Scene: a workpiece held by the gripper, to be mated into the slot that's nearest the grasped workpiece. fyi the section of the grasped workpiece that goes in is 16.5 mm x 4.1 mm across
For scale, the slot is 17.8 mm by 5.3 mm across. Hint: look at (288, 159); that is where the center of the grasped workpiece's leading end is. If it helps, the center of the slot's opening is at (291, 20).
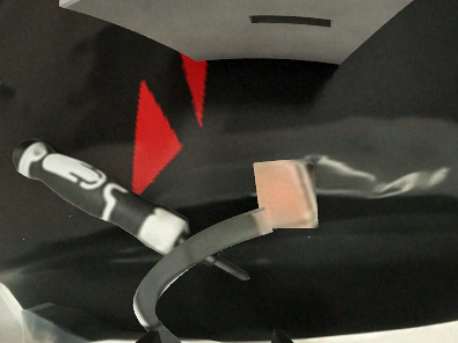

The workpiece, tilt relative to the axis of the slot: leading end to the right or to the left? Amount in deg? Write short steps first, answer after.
Leading end at (288, 159)
50 mm back along its center line: (270, 303)
If it were straight, that would be at (273, 316)
The difference has a component of 4.0 px to the left
At about 2.92 px/mm, that's 4.0 / 2.92 = 1.4 mm
Its rear end leans asin(1.4 / 50) = 2° that way, so its leading end points to the right
Answer: right, 2°
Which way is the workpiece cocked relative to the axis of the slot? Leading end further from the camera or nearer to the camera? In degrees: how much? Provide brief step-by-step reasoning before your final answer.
Leading end at (288, 159)
50 mm back along its center line: (270, 303)
If it were straight, that would be at (273, 316)
The difference has a component of 12.1 px further from the camera
At about 1.9 px/mm, that's 12.1 / 1.9 = 6.4 mm
Its rear end leans asin(6.4 / 50) = 7° that way, so its leading end points nearer to the camera
Answer: nearer, 7°
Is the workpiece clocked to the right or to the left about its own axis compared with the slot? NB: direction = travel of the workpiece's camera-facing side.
right
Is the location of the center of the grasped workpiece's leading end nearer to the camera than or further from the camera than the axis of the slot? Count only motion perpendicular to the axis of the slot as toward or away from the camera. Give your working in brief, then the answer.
Leading end at (288, 159), slot at (291, 20)
Gap along the axis ≈ 34.1 mm
Pushed straight in, it lands at (289, 25)
Its miss has a component of 5.8 px further from the camera
Scale that way ≈ 1.36 px/mm
Offset = 5.8 / 1.36 = 4.3 mm
Answer: further
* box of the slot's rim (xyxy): [247, 15, 334, 27]
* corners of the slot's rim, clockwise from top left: (247, 15), (334, 20), (330, 27), (251, 23)
